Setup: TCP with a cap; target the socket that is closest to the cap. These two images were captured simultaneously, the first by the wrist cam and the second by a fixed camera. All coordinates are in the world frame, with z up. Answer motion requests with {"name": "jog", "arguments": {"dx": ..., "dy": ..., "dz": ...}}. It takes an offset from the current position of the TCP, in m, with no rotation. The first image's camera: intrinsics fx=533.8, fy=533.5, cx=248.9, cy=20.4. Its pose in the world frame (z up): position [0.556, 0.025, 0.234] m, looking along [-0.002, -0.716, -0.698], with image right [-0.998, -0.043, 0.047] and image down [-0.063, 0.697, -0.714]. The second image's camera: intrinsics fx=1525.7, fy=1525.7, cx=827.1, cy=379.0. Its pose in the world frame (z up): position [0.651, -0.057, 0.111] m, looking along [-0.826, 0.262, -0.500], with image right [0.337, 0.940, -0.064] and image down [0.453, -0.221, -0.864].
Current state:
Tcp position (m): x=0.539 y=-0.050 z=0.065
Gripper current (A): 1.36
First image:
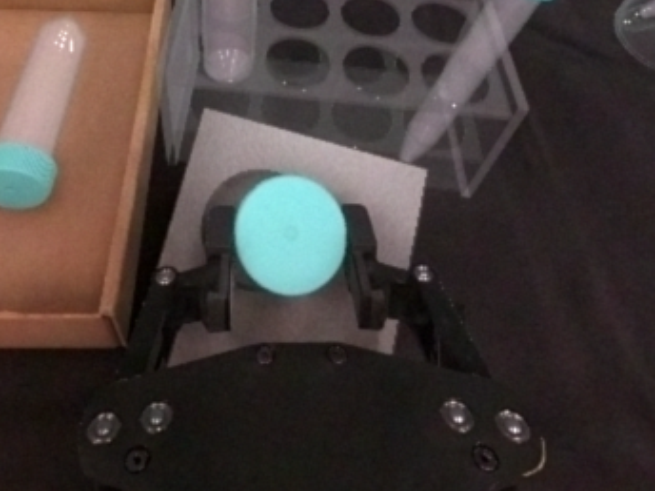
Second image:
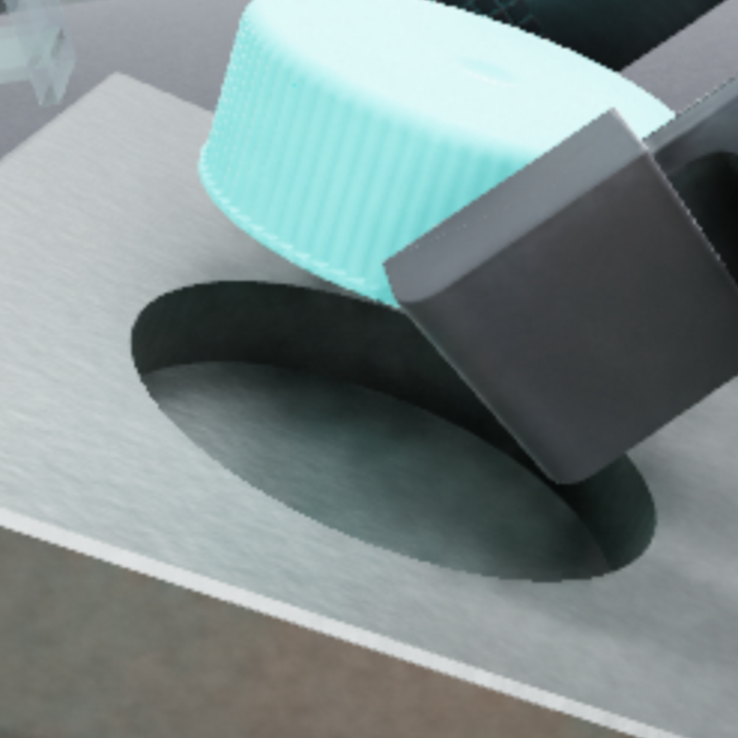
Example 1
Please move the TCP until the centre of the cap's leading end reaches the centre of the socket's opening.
{"name": "jog", "arguments": {"dx": 0.009, "dy": -0.005, "dz": -0.011}}
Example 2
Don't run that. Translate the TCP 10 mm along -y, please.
{"name": "jog", "arguments": {"dx": 0.000, "dy": -0.010, "dz": 0.000}}
